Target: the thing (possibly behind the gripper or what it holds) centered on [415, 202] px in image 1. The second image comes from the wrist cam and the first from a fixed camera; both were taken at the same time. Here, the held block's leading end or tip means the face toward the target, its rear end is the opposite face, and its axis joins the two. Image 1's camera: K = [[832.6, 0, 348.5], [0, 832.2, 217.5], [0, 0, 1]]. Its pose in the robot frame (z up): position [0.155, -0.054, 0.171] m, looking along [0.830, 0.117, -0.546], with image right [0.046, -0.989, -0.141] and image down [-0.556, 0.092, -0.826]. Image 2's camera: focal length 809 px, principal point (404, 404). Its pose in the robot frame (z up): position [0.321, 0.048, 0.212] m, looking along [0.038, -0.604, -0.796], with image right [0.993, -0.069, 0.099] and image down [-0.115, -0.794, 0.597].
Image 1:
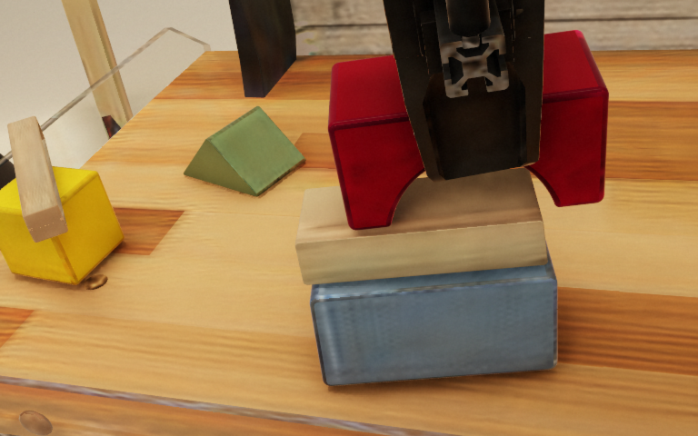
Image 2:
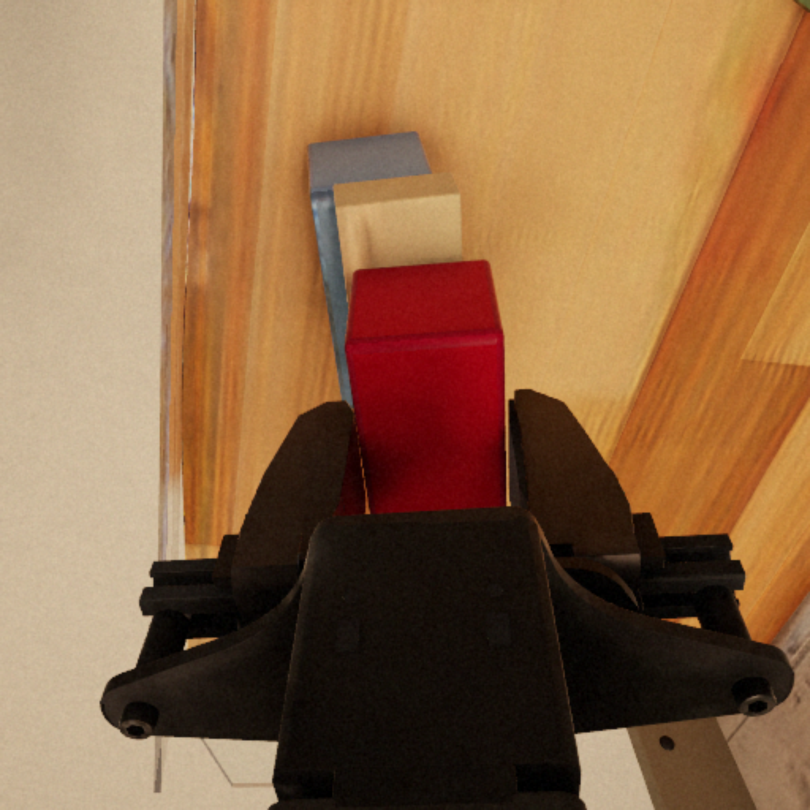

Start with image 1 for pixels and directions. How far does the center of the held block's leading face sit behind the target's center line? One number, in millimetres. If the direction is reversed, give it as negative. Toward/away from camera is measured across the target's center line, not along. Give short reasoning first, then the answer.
Image 1: leading end at (469, 183), target at (415, 202)
Image 2: leading end at (430, 379), target at (408, 326)
Let g be the gap along the axis, d the offset away from image 1's camera, and s the offset to the right in image 1
s ≈ 13.7 mm
In image 1 it looks 3.4 mm out along the axis: 0.84 g + 0.54 d - 0.02 s = 3.4
In image 2 it looks 2.6 mm across the axis (right is positive): 1.0 d - 0.1 s = 2.6
Solving: g = 1.8 mm, d = 4.0 mm
Final answer: +4.0

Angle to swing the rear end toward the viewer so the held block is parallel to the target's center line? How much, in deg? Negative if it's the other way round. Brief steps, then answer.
If it were straight, the held block would be seen about 58° from end-on
It's seen about 53° from end-on
Its rear end leans 58 - 53 = 5° toward the viewer, so its leading end points away from the viewer
Final answer: -5

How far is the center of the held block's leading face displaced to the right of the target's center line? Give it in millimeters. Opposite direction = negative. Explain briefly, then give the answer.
Leading end at (469, 183), target at (415, 202)
Gap along the axis ≈ 1.8 mm
Pushed straight on, it lands at (469, 189)
Its miss has a component of 55.0 px to the right
Scale that way ≈ 4.03 px/mm
Offset = 55.0 / 4.03 = 13.6 mm
Final answer: +13.6

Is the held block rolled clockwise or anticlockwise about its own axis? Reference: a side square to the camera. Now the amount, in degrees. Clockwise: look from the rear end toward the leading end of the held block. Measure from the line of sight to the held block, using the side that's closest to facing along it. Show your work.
Across its leading end, its midline runs from (350, 197) to (591, 168)
Square to the camera, that would run from (350, 194) to (592, 171)
So it's rolled about 2° anticlockwise
Final answer: Anticlockwise, 2 deg

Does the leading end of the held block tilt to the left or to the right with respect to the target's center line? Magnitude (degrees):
Right, 1 deg

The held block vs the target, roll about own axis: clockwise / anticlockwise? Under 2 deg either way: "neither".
neither
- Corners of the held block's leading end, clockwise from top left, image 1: (351, 164), (580, 135), (605, 204), (349, 233)
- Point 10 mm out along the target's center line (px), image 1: (411, 168)
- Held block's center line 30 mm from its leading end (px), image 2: (434, 464)
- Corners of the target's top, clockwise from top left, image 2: (333, 206), (462, 192), (468, 424), (363, 437)
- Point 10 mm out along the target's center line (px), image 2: (413, 351)
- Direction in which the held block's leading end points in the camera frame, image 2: [0.00, -0.59, 0.81]
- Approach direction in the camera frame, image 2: [-0.10, -0.60, 0.80]
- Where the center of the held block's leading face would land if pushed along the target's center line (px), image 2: (429, 375)

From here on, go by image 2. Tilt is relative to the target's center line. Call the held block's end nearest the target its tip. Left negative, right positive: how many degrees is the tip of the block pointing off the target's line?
5°

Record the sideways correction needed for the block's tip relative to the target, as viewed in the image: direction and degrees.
Left, 5°

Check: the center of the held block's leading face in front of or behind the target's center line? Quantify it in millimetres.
Behind, 14.0 mm

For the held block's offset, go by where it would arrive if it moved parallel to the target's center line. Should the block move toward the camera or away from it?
toward
